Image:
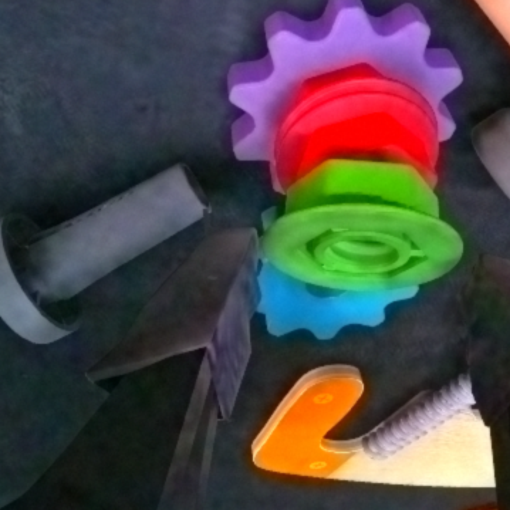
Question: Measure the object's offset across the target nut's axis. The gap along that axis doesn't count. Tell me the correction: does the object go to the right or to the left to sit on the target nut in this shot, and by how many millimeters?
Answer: To the right, 1.0 millimeters
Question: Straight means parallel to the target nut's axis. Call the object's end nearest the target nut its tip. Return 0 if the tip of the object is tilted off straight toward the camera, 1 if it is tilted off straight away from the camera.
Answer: 0
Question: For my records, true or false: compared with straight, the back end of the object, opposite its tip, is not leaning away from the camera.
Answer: False
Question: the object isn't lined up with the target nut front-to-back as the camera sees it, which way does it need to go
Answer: back, away from the camera
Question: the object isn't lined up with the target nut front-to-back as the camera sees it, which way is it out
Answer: forward, toward the camera
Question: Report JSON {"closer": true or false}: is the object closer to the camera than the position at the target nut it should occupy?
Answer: {"closer": true}
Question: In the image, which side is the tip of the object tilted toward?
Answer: Right
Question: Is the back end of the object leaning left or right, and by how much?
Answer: Left, 16.0°
